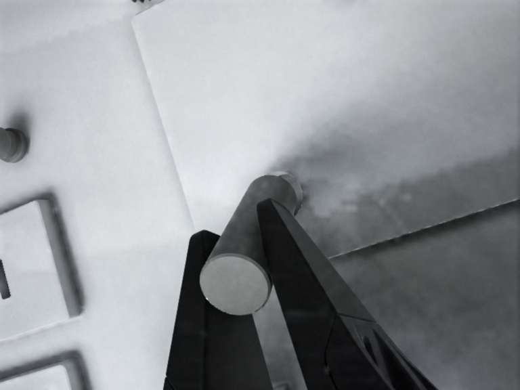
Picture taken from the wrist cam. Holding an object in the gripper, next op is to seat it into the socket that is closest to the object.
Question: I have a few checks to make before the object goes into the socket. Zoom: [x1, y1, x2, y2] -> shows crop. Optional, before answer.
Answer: [150, 70, 430, 350]
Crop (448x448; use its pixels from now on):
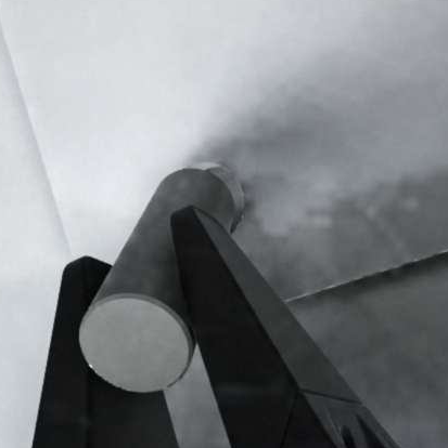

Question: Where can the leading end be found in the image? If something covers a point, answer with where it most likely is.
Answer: (194, 205)

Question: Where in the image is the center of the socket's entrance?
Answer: (203, 203)

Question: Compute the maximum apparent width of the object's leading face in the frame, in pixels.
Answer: 82

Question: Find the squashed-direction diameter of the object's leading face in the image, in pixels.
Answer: 74

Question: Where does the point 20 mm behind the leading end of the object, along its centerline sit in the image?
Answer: (174, 250)

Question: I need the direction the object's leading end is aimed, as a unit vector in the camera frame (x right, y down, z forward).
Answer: [0.19, -0.38, 0.90]

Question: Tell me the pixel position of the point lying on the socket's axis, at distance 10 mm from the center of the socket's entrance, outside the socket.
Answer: (190, 202)

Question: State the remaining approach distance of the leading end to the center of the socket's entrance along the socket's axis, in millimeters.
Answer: Unclear when looking along the axis: about 0 to 11 mm. A look from the side would help.

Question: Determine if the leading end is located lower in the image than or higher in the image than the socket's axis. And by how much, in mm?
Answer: 0.6 mm lower

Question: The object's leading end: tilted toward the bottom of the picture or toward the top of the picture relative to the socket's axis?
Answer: Up

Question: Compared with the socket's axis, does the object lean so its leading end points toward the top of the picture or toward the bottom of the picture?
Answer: Up

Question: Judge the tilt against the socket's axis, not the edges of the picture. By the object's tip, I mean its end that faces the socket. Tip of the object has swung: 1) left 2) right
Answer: 1

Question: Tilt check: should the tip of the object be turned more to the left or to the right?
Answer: right

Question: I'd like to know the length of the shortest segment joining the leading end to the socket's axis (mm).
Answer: 0.6
